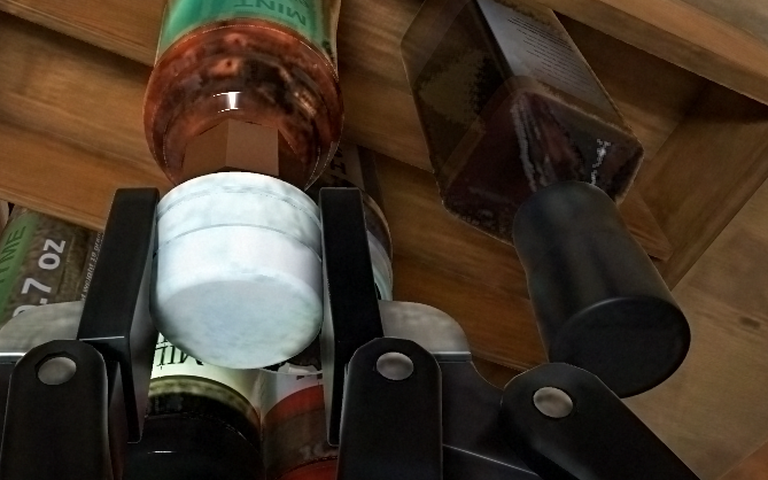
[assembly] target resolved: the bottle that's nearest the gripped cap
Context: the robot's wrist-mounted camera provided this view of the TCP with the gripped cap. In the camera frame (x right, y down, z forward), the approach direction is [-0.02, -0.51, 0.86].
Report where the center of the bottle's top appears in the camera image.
(238, 222)
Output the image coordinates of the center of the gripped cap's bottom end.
(239, 227)
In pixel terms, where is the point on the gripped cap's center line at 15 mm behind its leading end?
(236, 300)
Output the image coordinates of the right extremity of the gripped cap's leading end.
(325, 230)
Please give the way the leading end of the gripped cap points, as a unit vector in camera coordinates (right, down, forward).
[-0.02, -0.69, 0.73]
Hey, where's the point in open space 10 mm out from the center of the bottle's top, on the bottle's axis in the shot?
(236, 257)
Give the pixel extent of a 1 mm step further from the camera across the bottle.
4.5
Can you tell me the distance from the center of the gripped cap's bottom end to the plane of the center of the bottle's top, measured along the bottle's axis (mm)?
6.9
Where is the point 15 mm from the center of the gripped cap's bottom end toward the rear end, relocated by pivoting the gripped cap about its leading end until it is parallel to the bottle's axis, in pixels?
(236, 286)
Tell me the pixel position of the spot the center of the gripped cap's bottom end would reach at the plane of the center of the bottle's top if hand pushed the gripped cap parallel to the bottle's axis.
(240, 203)
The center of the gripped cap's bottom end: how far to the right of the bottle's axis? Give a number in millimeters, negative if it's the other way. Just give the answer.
0.2
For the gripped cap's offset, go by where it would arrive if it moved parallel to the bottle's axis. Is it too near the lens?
Yes
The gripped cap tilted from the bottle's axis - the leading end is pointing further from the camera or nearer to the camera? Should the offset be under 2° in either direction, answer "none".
nearer
